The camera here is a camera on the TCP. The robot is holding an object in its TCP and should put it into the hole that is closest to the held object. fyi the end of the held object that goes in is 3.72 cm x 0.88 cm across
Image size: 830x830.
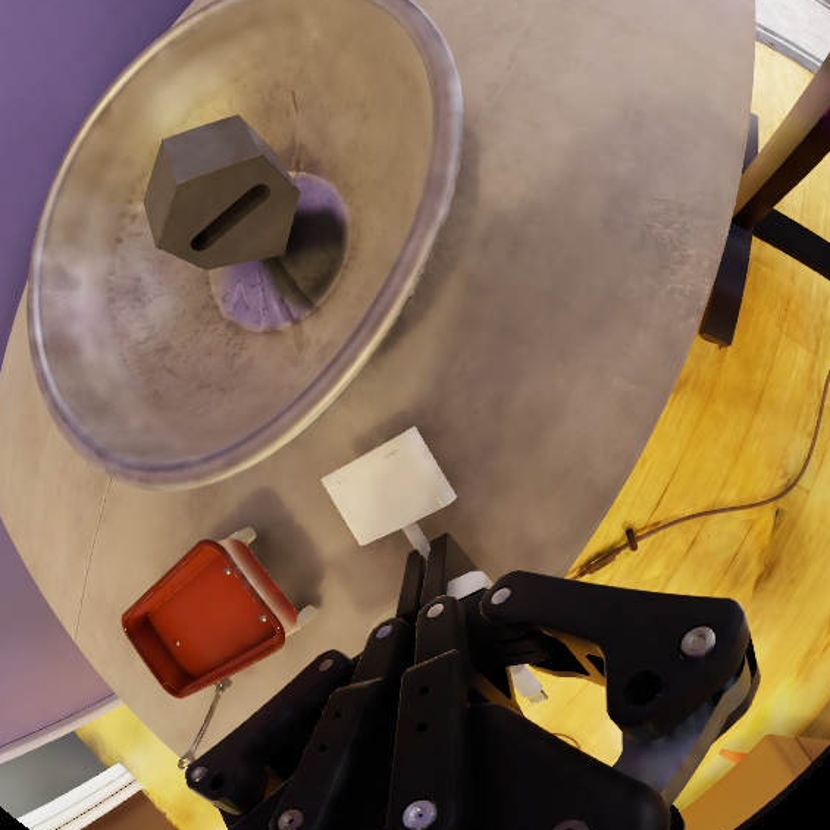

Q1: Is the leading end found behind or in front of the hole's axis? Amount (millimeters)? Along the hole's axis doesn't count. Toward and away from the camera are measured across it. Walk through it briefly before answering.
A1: Leading end at [366, 453], hole at [229, 218]
Gap along the axis ≈ 97.1 mm
Pushed straight in, it lands at [249, 235]
Its miss has a component of 24.3 px away from the viewer
Scale that way ≈ 1.61 px/mm
Offset = 24.3 / 1.61 = 15.1 mm
Answer: behind, 15.1 mm
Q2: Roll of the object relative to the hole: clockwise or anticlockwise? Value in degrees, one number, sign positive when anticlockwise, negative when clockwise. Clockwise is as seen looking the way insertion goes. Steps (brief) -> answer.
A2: Across its leading end, its midline runs from [321, 478] to [414, 426]
Matched to the hole, that would run from [321, 478] to [414, 425]
So it's rolled about 2° anticlockwise
Answer: 2
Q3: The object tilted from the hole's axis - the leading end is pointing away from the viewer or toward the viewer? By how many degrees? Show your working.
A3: If it were straight, the object would be seen about 85° from end-on
It's seen about 91° from end-on
Its back end leans 91 - 85 = 6° away from the viewer, so its leading end points toward the viewer
Answer: toward, 6 degrees
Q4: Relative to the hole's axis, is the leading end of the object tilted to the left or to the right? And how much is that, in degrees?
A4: 0 degrees
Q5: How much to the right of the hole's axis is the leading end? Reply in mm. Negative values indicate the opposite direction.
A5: 4.4
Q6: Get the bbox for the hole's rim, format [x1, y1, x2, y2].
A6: [190, 184, 270, 250]
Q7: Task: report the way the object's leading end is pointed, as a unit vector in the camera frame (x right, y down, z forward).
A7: [-0.50, -0.84, 0.19]
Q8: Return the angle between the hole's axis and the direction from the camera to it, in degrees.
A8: 48 degrees
